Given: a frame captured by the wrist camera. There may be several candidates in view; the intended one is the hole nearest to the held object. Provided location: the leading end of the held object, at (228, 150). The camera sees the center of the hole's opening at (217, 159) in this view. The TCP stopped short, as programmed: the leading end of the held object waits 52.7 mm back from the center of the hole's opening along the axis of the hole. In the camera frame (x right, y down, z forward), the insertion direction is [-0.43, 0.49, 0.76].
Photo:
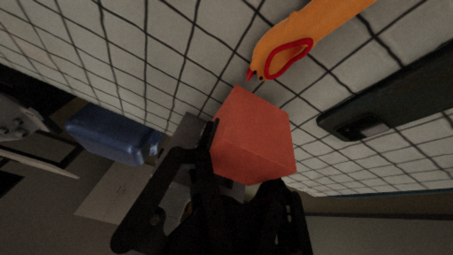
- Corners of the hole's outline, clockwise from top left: (204, 132), (239, 148), (231, 189), (187, 173)
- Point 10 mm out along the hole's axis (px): (219, 157)
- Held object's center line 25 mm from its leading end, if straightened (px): (238, 142)
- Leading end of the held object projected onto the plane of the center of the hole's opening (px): (214, 162)
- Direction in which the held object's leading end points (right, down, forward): [-0.44, 0.50, 0.75]
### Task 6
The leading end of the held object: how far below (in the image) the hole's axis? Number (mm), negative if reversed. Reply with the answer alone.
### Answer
5
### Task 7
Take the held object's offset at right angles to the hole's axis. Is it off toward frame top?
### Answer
No
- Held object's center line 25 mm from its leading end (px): (238, 142)
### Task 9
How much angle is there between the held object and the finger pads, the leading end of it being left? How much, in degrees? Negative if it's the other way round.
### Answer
0
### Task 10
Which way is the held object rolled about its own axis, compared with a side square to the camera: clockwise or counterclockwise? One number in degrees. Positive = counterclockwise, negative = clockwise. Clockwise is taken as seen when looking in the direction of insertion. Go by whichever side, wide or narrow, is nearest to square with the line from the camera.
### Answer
34
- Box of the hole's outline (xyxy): [187, 132, 239, 189]
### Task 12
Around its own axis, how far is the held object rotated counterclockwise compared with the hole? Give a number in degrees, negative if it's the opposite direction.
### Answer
1
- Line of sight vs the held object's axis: 35°
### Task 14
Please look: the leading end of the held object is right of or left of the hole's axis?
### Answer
Left
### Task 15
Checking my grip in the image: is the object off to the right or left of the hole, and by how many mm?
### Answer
Left, 4 mm
